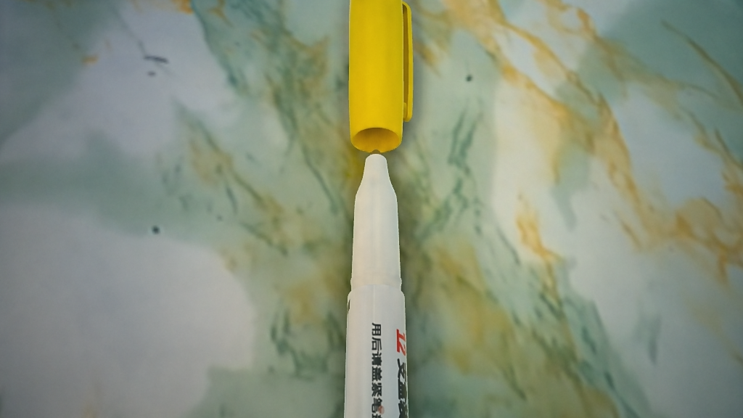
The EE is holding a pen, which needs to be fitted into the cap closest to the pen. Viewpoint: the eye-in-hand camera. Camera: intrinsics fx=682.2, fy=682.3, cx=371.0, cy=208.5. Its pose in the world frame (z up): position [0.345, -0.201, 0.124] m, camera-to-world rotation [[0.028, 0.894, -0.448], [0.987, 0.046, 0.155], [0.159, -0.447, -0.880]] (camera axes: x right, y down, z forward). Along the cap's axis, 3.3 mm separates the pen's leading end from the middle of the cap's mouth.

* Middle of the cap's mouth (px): (376,140)
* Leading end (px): (375,150)
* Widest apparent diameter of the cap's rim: 45 px
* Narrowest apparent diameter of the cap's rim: 24 px
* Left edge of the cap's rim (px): (353,140)
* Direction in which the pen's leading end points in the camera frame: [0.00, -0.83, 0.55]
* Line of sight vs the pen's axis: 51.6 degrees
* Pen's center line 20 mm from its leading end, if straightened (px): (376,241)
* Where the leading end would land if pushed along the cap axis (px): (375,136)
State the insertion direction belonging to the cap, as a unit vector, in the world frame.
[-1.00, 0.03, 0.01]
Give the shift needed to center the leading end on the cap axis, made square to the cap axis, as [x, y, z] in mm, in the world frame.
[0.0, 0.3, -1.6]
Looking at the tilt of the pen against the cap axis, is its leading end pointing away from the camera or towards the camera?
Away
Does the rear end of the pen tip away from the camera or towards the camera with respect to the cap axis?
Towards
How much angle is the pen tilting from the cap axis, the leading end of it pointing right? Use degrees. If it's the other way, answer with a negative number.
0.0
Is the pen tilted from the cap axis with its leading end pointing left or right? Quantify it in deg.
0.0 degrees
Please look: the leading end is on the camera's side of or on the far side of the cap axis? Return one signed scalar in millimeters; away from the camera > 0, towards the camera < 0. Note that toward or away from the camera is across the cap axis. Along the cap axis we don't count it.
-2
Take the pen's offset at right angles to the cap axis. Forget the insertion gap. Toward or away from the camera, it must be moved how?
Away from the camera
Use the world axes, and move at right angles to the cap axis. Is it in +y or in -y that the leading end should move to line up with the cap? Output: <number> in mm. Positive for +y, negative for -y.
0
